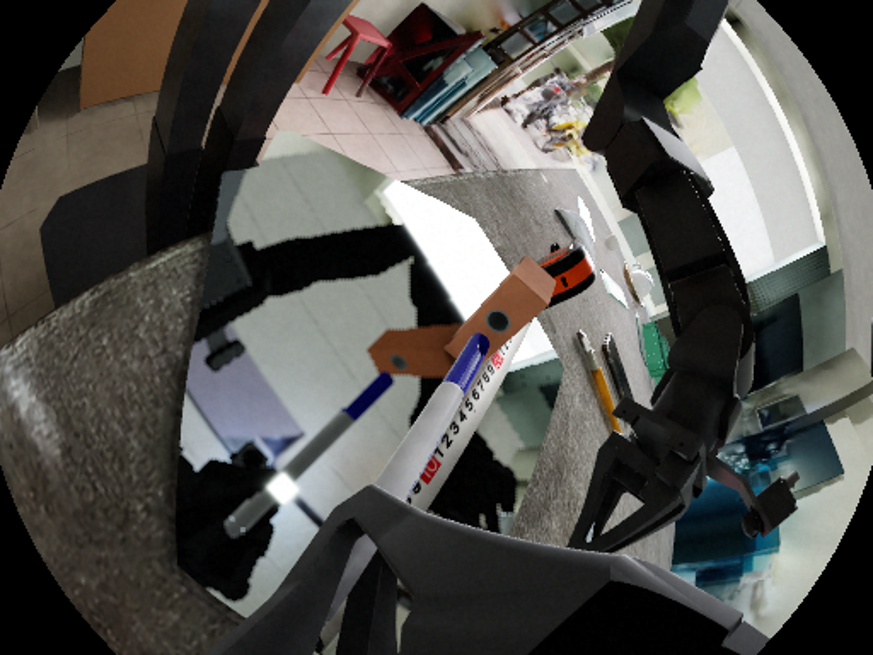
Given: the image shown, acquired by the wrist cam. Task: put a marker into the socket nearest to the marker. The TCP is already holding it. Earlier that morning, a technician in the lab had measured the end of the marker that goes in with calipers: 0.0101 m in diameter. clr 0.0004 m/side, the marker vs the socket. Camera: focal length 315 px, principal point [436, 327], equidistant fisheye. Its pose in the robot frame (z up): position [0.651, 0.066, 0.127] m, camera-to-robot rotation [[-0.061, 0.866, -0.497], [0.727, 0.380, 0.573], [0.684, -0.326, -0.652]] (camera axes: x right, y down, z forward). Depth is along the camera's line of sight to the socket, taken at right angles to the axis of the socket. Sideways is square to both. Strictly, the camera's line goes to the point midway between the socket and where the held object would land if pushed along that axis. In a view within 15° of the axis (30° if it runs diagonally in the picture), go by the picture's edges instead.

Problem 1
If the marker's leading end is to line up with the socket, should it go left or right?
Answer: right
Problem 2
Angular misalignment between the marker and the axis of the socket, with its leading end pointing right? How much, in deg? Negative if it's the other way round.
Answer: -2
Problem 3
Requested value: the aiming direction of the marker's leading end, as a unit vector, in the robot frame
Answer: [-0.81, 0.57, -0.11]
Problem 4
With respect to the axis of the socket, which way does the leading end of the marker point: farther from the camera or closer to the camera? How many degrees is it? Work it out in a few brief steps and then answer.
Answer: Leading end at [480, 342]
50 mm back along its center line: [440, 411]
If it were straight, that would be at [431, 417]
The difference has a component of 8.4 px closer to the camera
At about 1.55 px/mm, that's 8.4 / 1.55 = 5.4 mm
Its back end leans asin(5.4 / 50) = 6° that way, so its leading end points farther from the camera
Final answer: farther, 6 deg
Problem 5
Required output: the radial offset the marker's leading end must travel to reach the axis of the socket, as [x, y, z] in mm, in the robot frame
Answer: [0.1, 0.1, 3.9]
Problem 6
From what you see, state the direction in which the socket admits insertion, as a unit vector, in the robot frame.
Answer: [-0.83, 0.55, 0.00]
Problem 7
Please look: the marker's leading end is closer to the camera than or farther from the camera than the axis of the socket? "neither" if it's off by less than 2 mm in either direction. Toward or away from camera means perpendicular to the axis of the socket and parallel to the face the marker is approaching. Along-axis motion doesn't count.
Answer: farther
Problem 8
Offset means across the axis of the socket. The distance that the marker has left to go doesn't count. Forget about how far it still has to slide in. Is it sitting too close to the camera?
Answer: No
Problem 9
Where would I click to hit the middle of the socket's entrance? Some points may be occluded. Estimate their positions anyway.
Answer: [497, 321]
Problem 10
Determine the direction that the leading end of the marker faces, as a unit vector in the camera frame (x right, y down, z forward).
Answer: [0.39, -0.45, 0.80]
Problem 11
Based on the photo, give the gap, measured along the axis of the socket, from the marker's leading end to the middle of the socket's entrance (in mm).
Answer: 17.6 mm
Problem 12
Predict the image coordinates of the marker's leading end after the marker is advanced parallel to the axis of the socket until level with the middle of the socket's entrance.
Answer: [491, 323]
